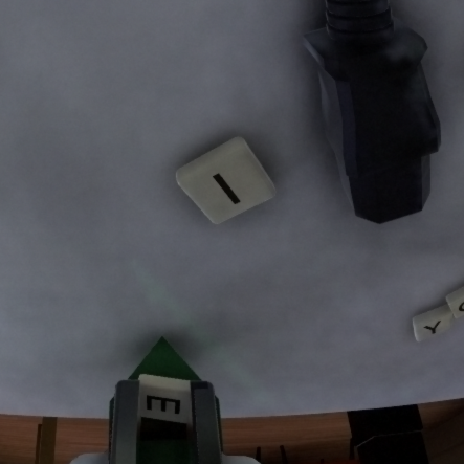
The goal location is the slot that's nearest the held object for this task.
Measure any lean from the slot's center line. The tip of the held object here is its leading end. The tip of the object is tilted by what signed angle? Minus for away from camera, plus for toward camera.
+14°
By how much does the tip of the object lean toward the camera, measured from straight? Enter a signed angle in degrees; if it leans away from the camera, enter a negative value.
14°
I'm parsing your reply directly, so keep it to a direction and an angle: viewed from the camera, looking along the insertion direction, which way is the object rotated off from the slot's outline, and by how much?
clockwise 12°
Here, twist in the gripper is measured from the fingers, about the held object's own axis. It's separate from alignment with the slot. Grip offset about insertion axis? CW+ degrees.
+11°
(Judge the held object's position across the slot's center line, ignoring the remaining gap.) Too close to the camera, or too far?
Too far.
